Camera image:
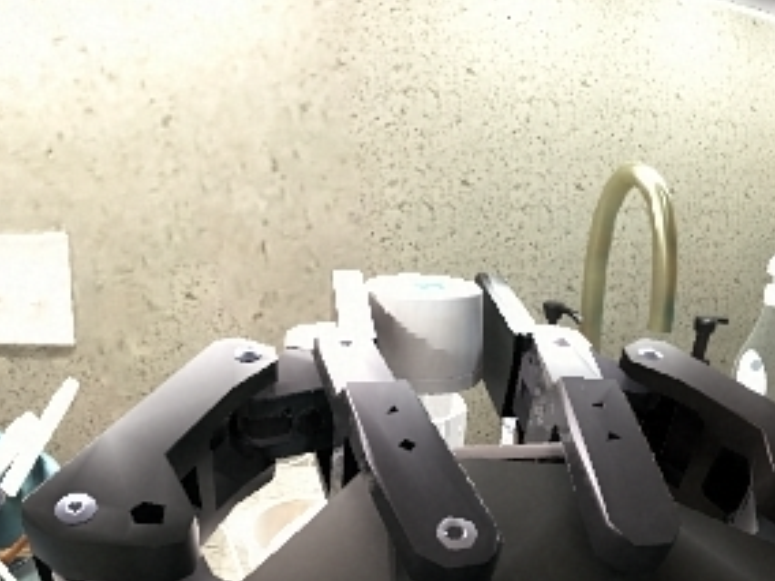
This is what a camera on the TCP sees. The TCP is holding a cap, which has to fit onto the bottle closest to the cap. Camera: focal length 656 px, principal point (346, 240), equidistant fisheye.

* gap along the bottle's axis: 8.7 mm
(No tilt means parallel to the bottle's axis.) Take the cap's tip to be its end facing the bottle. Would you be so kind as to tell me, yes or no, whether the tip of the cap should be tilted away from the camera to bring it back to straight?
Yes
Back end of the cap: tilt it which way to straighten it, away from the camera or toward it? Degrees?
Toward the camera, 2°
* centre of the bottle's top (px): (415, 401)
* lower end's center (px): (418, 373)
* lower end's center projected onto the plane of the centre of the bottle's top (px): (415, 404)
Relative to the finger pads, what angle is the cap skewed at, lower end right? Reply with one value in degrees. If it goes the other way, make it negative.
0
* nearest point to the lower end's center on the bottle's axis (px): (418, 371)
